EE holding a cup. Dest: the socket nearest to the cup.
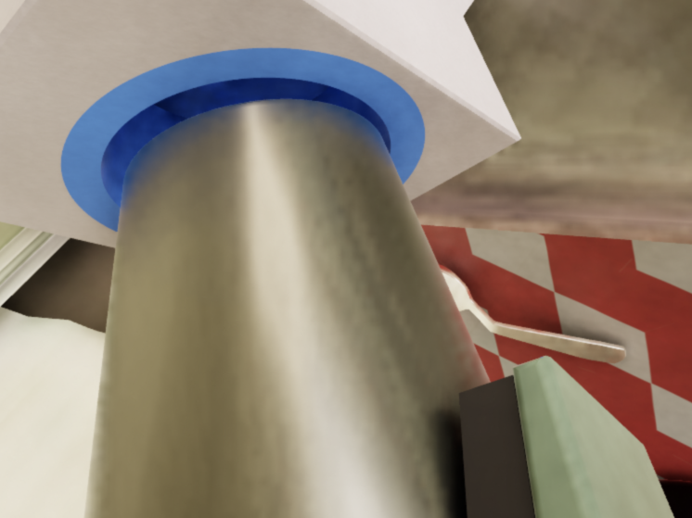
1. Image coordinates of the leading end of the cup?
(258, 176)

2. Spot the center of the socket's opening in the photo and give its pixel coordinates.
(250, 172)

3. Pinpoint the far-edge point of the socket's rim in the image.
(258, 235)

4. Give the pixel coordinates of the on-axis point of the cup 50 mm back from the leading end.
(301, 455)

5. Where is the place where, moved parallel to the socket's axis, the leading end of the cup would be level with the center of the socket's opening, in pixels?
(256, 159)

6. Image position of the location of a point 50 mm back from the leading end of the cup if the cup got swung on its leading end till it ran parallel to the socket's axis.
(289, 456)

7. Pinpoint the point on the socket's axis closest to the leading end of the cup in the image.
(252, 188)

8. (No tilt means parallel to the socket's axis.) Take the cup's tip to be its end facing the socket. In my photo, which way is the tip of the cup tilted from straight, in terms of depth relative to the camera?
Toward the camera

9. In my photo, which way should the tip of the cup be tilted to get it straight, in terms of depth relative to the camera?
Away from the camera

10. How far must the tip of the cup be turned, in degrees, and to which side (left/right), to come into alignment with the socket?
2.3 degrees, right

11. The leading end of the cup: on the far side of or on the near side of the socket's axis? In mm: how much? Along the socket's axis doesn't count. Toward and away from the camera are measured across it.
Near side, 5 mm

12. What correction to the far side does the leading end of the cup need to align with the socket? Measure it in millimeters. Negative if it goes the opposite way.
5
